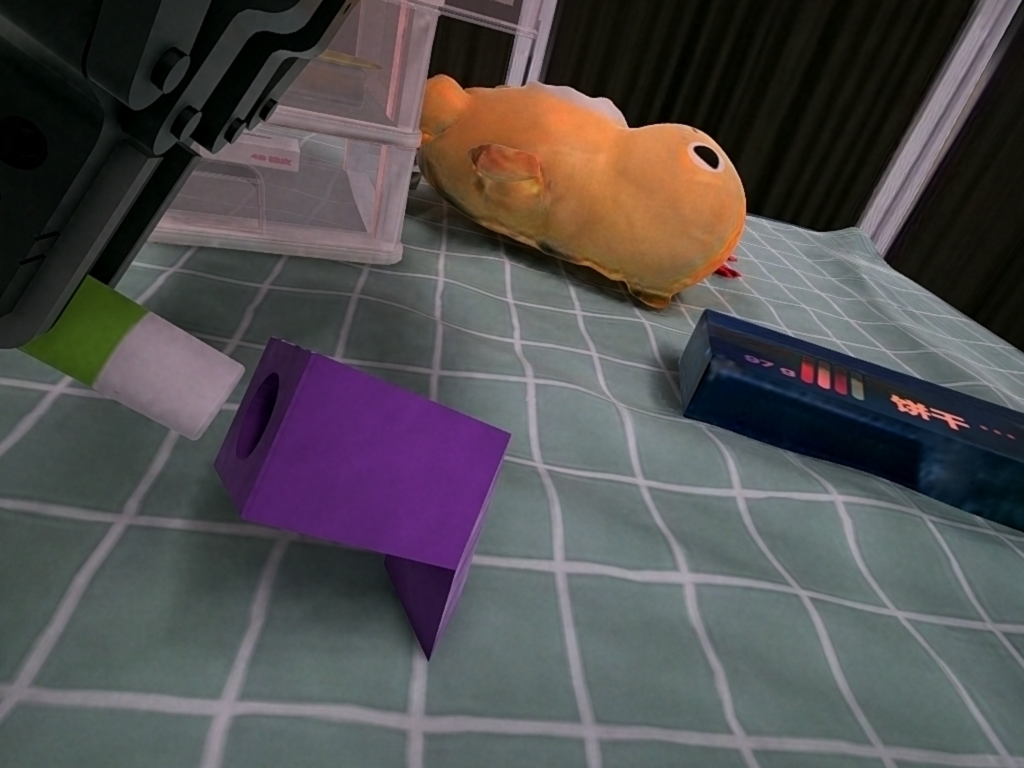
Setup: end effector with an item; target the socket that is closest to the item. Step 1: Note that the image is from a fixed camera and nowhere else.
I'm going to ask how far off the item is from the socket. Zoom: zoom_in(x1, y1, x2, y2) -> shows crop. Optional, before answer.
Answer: zoom_in(0, 250, 360, 610)
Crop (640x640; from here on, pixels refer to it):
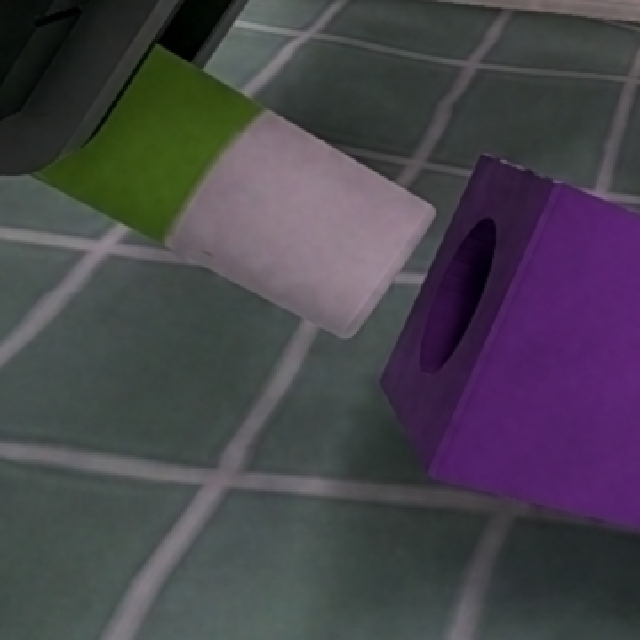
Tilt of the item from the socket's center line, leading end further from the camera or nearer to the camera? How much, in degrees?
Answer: 9.7° nearer
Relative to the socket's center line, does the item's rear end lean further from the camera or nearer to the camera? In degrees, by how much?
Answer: 9.7° further
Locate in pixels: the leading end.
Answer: [395, 274]
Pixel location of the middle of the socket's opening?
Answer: [457, 295]
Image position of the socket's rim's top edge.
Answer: [489, 217]
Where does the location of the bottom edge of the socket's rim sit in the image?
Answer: [424, 375]
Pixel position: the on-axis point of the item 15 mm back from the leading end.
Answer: [256, 197]
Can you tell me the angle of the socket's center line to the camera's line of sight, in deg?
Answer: 76.1
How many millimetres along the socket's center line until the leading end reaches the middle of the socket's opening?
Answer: 6.7 mm
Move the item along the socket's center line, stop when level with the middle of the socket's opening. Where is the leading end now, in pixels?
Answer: [457, 295]
